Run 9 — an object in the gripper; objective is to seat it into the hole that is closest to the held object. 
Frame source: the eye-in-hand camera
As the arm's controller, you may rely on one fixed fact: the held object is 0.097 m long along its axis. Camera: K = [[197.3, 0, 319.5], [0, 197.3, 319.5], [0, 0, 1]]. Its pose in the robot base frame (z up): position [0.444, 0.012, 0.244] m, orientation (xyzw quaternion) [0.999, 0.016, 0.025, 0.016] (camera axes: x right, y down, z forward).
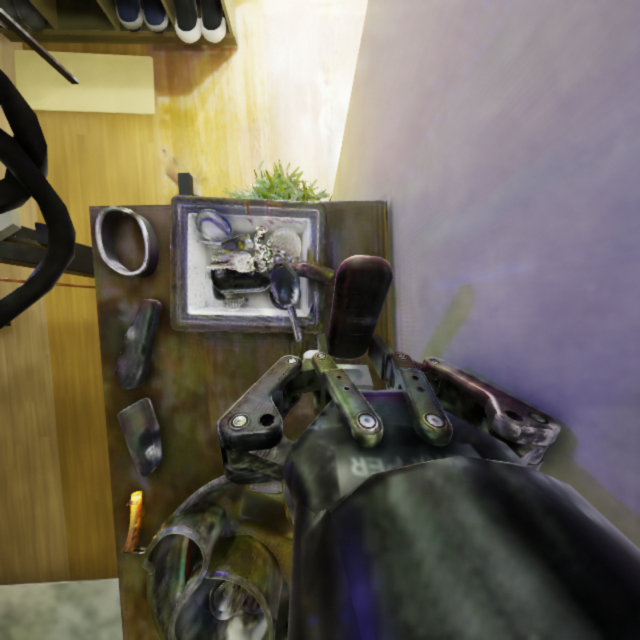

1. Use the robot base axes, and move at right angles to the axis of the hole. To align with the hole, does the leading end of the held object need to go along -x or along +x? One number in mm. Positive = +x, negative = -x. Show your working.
Move right ≈ 2.8 mm, along [0.97, -0.14, 0.22]
Move to the far side ≈ 3.3 mm, along [0.26, 0.53, -0.81]
x: 2.8 × 0.97 + 3.3 × 0.26 = 3.6 mm
So: 3.6
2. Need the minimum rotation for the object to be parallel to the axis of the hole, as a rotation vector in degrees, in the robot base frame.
[-8, 0, 0]
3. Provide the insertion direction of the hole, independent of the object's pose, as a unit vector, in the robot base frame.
[0.00, -0.84, -0.55]
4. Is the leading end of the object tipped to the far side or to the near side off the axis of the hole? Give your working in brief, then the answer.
If it were straight, the object would be seen about 46° from end-on
It's seen about 38° from end-on
Its tail end leans 46 - 38 = 8° to the near side, so its leading end points to the far side
So: far side
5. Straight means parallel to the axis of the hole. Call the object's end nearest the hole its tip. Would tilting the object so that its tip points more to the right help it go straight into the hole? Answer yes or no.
yes
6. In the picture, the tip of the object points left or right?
left
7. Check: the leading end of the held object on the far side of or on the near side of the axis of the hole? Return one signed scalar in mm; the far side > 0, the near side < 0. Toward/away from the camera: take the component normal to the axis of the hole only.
-3.3
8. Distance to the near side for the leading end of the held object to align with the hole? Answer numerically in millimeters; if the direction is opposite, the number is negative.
-3.3
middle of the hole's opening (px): (344, 374)
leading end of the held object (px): (345, 355)
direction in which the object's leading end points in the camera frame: [-0.06, 0.73, 0.68]
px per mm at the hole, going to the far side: 0.8
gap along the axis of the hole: 28.5 mm
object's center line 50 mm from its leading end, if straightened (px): (353, 310)
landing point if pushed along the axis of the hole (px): (341, 376)
